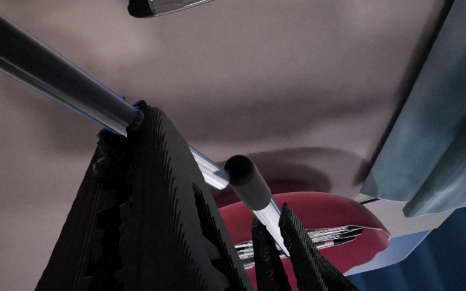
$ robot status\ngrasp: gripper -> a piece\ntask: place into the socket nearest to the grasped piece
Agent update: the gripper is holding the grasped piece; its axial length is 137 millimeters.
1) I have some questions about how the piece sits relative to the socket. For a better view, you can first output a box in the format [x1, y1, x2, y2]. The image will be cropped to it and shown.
[170, 100, 310, 240]
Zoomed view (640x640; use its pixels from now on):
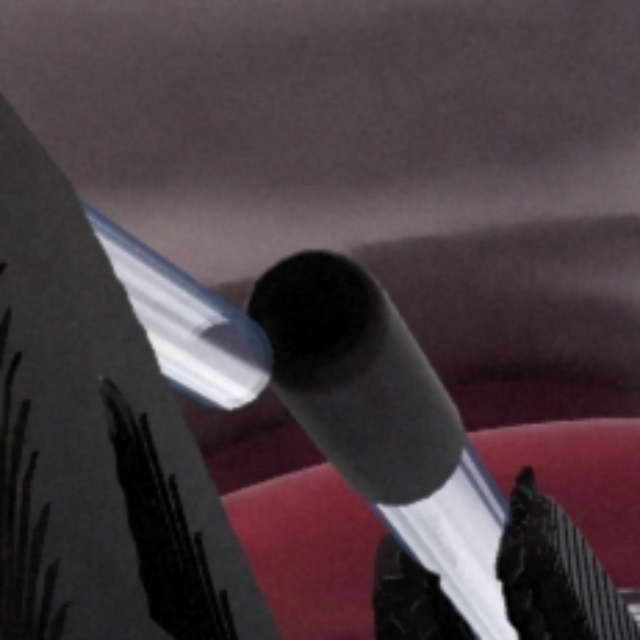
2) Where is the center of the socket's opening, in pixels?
(308, 311)
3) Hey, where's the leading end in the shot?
(226, 360)
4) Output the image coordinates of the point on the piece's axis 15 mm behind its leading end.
(147, 312)
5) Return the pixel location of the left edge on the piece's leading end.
(180, 365)
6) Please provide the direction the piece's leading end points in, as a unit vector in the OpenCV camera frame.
[0.25, 0.23, 0.94]
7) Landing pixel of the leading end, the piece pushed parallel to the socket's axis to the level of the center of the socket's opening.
(281, 429)
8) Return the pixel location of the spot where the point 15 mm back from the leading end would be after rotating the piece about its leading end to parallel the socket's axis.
(144, 258)
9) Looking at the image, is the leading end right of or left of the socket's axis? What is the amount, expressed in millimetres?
Left, 2 mm
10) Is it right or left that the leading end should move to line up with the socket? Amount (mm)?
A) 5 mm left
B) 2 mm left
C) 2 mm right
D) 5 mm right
C
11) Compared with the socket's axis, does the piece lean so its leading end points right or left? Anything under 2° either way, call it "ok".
ok
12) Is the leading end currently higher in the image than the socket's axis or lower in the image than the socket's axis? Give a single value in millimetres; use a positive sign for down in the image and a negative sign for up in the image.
8
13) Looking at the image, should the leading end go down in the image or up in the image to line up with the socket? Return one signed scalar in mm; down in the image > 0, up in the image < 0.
-8
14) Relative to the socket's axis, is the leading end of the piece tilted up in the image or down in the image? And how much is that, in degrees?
Up, 11°
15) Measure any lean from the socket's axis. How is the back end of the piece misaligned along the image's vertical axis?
Tilted down
